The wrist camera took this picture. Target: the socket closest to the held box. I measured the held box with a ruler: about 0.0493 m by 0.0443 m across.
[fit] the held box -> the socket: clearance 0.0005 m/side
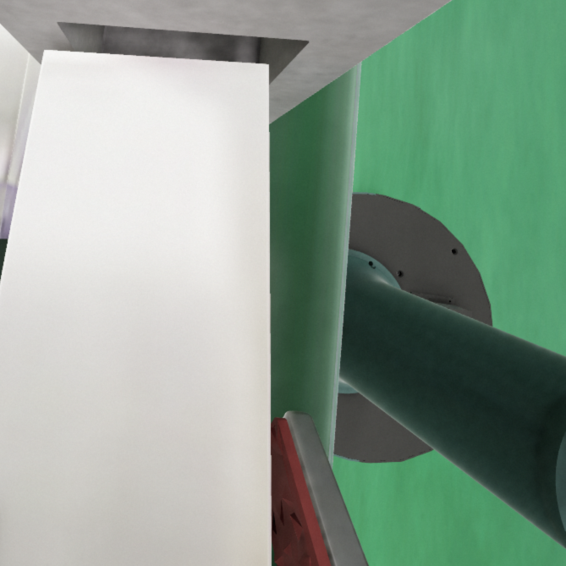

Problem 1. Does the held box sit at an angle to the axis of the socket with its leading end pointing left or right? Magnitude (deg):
left, 1 degree
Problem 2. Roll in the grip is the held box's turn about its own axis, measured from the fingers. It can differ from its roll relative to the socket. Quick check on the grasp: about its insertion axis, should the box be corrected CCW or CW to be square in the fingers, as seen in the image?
CW
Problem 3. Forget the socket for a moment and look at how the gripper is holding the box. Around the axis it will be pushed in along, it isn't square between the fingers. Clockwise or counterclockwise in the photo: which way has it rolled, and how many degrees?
counterclockwise, 7 degrees
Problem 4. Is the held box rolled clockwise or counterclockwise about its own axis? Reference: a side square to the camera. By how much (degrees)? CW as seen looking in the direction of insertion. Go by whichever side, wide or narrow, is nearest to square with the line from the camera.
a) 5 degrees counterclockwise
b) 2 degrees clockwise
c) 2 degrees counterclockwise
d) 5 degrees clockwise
c
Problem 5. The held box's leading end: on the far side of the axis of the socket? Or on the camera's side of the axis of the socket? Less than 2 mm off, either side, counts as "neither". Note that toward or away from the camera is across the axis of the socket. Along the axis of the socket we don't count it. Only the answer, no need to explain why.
far side
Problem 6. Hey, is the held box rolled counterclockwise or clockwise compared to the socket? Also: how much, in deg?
clockwise, 1 degree
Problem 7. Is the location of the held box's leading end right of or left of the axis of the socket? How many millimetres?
left, 5.1 mm
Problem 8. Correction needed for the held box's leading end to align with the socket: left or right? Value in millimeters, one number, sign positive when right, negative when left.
5.1
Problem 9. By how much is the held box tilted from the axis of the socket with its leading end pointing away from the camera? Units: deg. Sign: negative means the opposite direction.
9
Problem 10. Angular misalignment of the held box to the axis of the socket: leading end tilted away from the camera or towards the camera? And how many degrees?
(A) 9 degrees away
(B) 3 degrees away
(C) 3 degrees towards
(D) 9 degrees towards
A
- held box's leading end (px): [153, 96]
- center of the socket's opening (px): [176, 67]
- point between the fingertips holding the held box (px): [145, 425]
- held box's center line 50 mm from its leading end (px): [135, 294]
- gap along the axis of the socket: 6.5 mm
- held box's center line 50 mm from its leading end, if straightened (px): [131, 287]
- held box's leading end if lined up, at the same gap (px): [173, 92]
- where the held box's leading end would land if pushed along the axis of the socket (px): [156, 73]
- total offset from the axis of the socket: 8.4 mm
